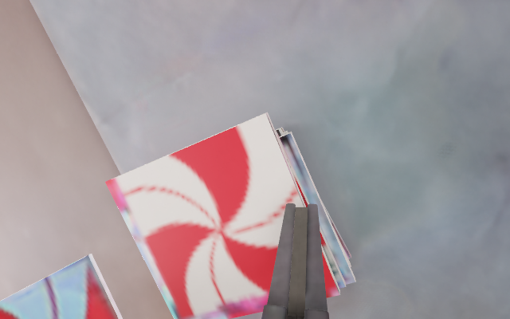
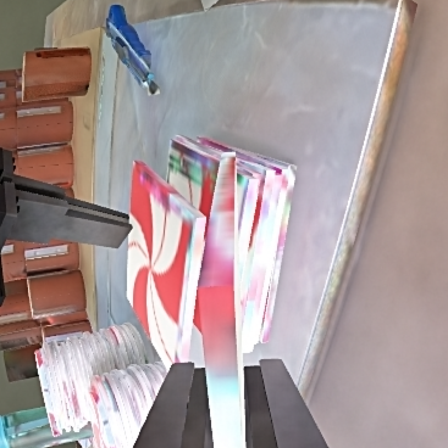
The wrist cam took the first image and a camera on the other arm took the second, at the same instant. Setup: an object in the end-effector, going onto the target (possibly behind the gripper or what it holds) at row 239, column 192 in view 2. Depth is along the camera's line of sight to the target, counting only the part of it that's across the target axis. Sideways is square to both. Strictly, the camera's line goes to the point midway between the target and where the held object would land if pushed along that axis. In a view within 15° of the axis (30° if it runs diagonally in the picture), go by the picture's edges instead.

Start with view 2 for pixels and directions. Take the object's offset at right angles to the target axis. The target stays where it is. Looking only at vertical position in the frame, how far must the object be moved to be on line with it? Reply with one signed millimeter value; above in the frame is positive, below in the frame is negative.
+13 mm
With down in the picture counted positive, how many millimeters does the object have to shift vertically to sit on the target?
-13 mm
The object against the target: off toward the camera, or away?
away
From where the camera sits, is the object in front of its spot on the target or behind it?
behind
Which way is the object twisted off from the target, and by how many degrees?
Clockwise, 2.4°
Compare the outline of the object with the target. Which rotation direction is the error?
Clockwise
